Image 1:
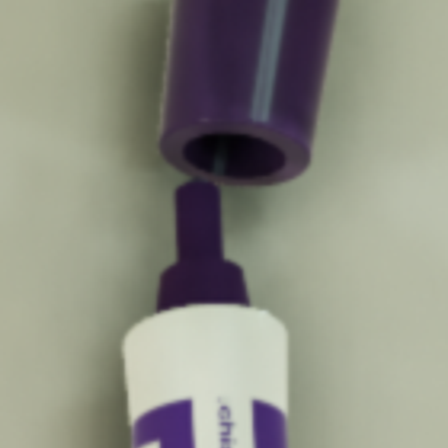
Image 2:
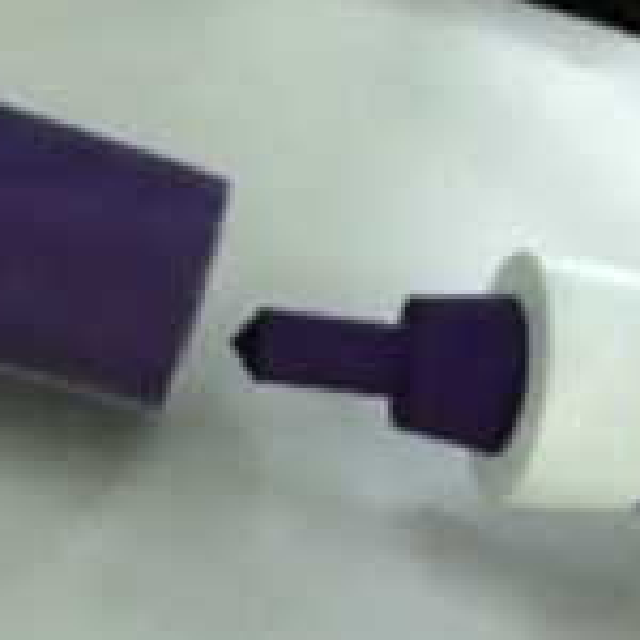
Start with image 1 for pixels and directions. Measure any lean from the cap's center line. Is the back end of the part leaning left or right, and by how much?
Right, 10°
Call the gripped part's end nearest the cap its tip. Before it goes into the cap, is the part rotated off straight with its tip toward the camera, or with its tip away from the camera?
It's rotated with its tip away from the camera.
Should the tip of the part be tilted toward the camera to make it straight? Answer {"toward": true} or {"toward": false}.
{"toward": true}
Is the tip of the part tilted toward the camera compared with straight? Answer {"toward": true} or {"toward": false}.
{"toward": false}
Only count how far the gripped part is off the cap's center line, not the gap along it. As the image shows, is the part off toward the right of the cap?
No
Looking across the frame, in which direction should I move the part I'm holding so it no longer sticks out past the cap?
To the right.
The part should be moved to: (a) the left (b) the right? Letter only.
b
